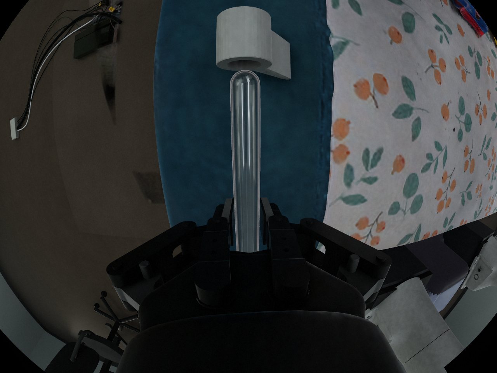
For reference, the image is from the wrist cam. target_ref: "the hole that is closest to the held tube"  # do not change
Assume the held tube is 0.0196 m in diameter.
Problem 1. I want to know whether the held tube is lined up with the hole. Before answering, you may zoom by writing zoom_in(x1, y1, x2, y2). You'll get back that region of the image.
zoom_in(160, 0, 340, 180)
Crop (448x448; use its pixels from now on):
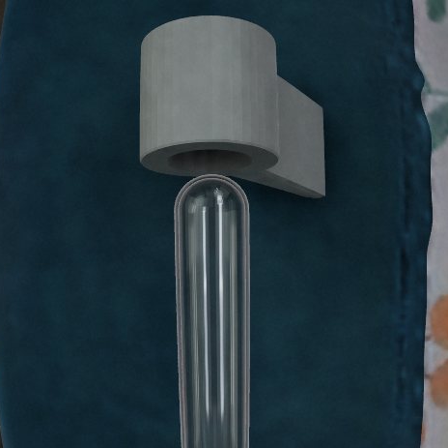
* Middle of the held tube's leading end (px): (211, 174)
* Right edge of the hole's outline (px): (253, 161)
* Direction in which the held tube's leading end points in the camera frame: [-0.01, -0.92, -0.38]
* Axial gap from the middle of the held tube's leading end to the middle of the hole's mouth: 0.61 cm
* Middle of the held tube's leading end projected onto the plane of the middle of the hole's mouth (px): (211, 153)

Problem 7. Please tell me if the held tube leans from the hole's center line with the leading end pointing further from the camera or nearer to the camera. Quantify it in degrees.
Nearer, 3 deg

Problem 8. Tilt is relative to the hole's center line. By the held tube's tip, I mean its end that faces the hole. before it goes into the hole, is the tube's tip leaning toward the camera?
yes

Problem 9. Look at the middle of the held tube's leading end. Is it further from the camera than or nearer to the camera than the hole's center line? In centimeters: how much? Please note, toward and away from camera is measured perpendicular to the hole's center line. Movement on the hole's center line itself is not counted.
Nearer, 0.80 cm
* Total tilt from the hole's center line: 3 deg
